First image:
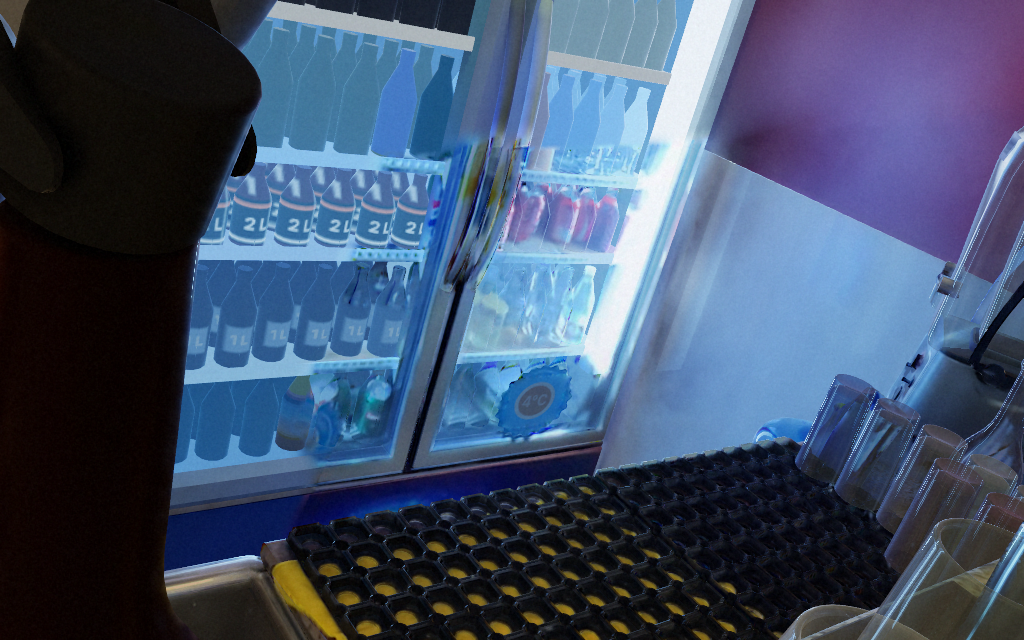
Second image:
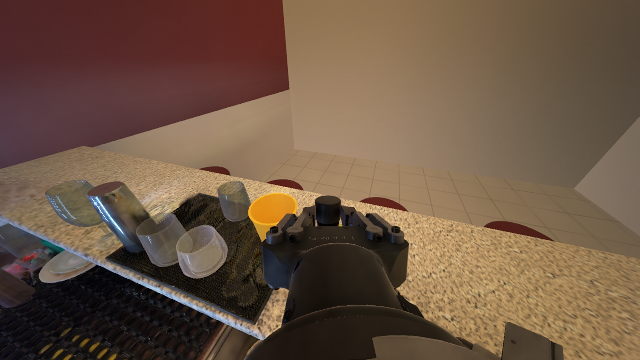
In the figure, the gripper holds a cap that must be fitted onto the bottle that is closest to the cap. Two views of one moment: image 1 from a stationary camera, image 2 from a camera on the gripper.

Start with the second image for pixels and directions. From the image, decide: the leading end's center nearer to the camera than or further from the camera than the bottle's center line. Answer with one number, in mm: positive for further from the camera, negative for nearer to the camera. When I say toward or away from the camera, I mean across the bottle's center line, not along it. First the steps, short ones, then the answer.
The second image: leading end at (327, 217), bottle at (327, 220)
The first image: leading end at (105, 185), bottle at (103, 217)
Let g be the gap along the axis, d the offset away from the second image's camera, and s the offset to the right in the second image
s ≈ -0.4 mm
In the second image it looks 2.9 mm out along the axis: 0.71 g + 0.71 d = 2.9
In the first image it looks 4.7 mm out along the axis: 0.93 g - 0.31 d - 0.18 s = 4.7
Solving: g = 4.8 mm, d = -0.7 mm
Answer: -0.7
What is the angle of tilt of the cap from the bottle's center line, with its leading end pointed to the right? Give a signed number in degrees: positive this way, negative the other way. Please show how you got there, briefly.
Leading end at (327, 217)
20 mm back along its center line: (327, 202)
If it were straight, that would be at (328, 205)
The difference has a component of 0.4 px to the left
At about 0.85 px/mm, that's 0.4 / 0.85 = 0.5 mm
Its rear end leans asin(0.5 / 20) = 1° that way, so its leading end points to the right
Answer: 1
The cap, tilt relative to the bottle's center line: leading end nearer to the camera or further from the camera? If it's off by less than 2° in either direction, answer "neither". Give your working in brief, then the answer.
Leading end at (327, 217)
20 mm back along its center line: (327, 202)
If it were straight, that would be at (328, 205)
The difference has a component of 3.3 px further from the camera
At about 0.55 px/mm, that's 3.3 / 0.55 = 6.0 mm
Its rear end leans asin(6.0 / 20) = 17° that way, so its leading end points nearer to the camera
Answer: nearer
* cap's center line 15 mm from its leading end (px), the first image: (134, 99)
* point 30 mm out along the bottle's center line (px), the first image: (122, 12)
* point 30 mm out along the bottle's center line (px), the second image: (328, 201)
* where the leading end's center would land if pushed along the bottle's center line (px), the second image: (327, 220)
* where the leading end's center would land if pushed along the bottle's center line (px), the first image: (103, 215)
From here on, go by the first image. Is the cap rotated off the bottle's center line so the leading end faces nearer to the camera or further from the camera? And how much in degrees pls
15° further
